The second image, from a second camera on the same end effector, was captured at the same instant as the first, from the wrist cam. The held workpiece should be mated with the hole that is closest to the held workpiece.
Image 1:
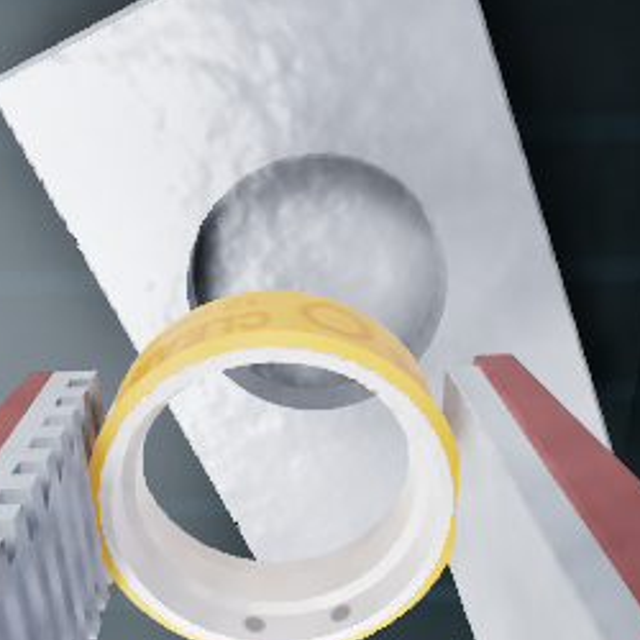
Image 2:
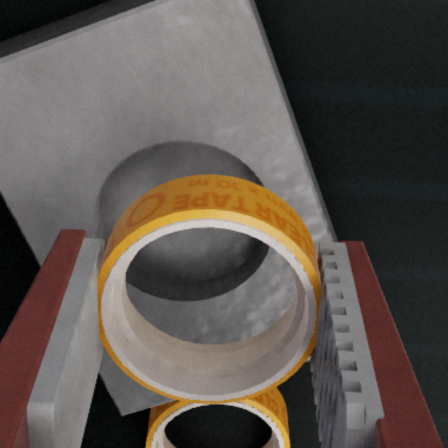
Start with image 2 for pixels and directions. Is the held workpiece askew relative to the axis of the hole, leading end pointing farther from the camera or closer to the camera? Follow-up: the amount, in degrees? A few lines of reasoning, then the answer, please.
If it were straight, the held workpiece would be seen about 30° from end-on
It's seen about 30° from end-on
Its rear end leans 30 - 30 = 0°
Final answer: 0 degrees
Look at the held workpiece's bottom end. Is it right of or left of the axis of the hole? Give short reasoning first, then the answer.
Leading end at (211, 269), hole at (183, 225)
Gap along the axis ≈ 30.7 mm
Pushed straight in, it lands at (215, 189)
Its miss has a component of 28.1 px right
Scale that way ≈ 5.11 px/mm
Offset = 28.1 / 5.11 = 5.5 mm
Final answer: Right
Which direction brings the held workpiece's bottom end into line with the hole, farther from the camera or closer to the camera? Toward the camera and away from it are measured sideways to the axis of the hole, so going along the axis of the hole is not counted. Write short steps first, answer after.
Image 2: leading end at (211, 269), hole at (183, 225)
Image 1: leading end at (275, 446), hole at (317, 291)
Let g be the gap along the axis, d the offset away from image 2's camera, and s the offset to the right in image 2
s ≈ 5.5 mm
In image 2 it looks 6.7 mm out along the axis: 0.46 g + 0.89 d - 0.03 s = 6.7
In image 1 it looks 15.2 mm out along the axis: 0.27 g - 0.94 d - 0.19 s = 15.2
Solving: g = 31.1 mm, d = -8.4 mm
Final answer: Farther
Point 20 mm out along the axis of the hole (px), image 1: (325, 339)
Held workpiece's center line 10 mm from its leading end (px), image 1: (276, 495)
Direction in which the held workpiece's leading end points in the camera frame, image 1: [-0.02, -0.44, 0.90]
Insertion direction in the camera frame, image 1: [-0.01, -0.44, 0.90]
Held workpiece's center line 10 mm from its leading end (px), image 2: (209, 302)
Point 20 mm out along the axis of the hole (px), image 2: (178, 276)
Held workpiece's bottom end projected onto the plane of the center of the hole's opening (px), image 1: (276, 348)
